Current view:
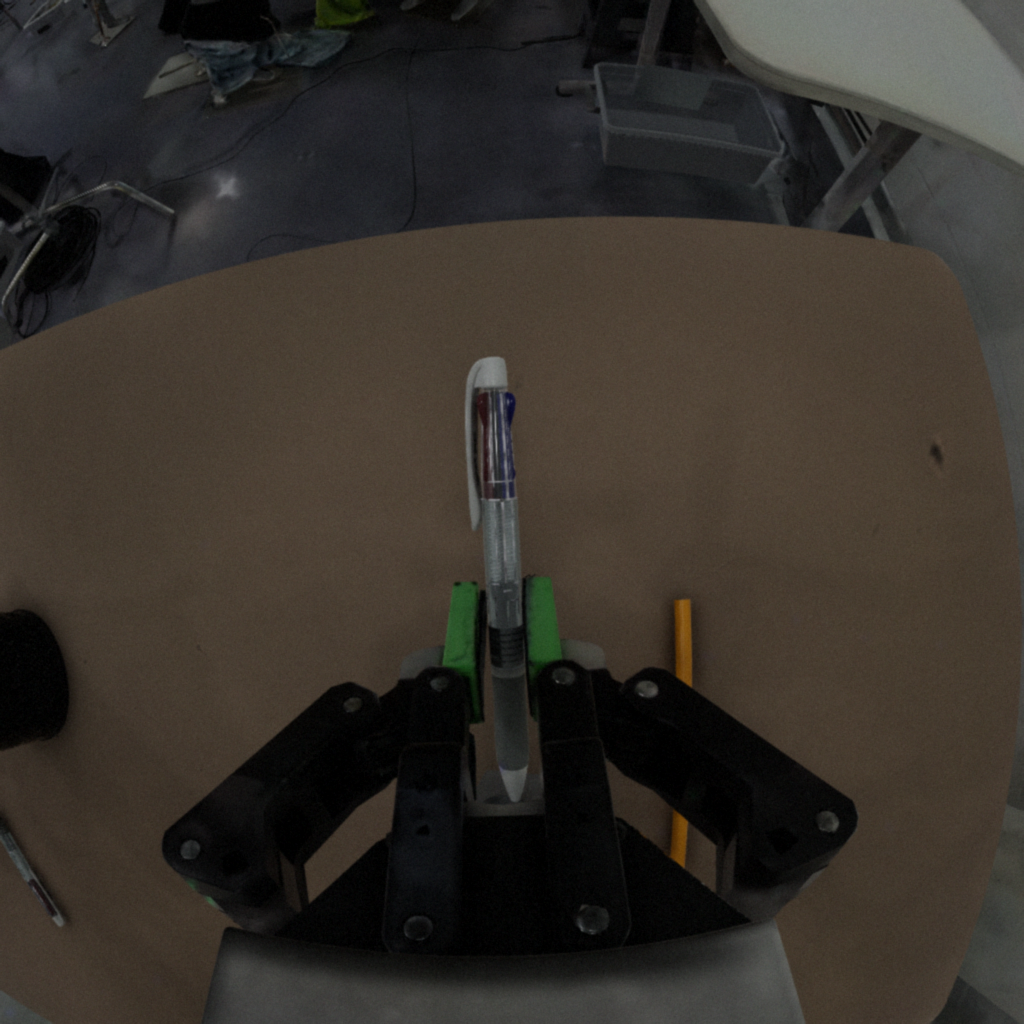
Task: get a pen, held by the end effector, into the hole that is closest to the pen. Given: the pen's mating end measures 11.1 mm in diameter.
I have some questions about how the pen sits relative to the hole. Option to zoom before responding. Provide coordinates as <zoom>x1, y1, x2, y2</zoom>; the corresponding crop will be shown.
<zoom>410, 700, 570, 860</zoom>
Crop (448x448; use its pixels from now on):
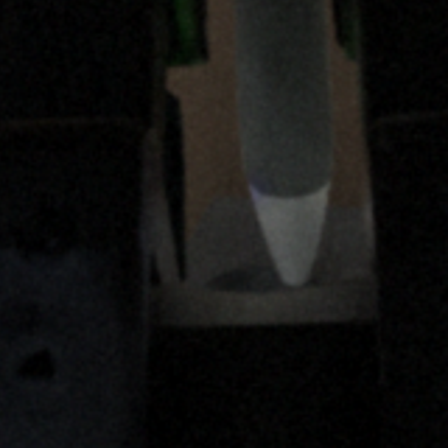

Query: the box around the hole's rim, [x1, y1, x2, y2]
[192, 265, 324, 342]

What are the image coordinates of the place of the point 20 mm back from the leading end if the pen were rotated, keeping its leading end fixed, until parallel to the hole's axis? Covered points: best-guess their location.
(286, 146)

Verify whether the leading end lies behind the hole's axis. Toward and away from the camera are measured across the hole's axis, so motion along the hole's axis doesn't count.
yes

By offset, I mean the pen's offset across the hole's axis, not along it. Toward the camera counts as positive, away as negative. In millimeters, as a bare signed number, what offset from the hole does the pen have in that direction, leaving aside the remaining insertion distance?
-4.2

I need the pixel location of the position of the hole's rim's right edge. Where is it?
(324, 298)

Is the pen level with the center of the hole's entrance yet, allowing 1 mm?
yes

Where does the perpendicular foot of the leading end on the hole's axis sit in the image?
(258, 300)

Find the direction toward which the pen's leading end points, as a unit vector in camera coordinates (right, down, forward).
[0.05, 0.99, 0.12]

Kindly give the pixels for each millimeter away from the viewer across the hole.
4.8

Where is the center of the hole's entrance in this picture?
(258, 303)

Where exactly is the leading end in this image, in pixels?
(295, 278)

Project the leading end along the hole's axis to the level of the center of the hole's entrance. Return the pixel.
(295, 280)

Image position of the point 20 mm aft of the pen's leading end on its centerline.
(287, 148)

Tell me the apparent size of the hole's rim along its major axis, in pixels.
132

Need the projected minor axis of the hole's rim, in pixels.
77
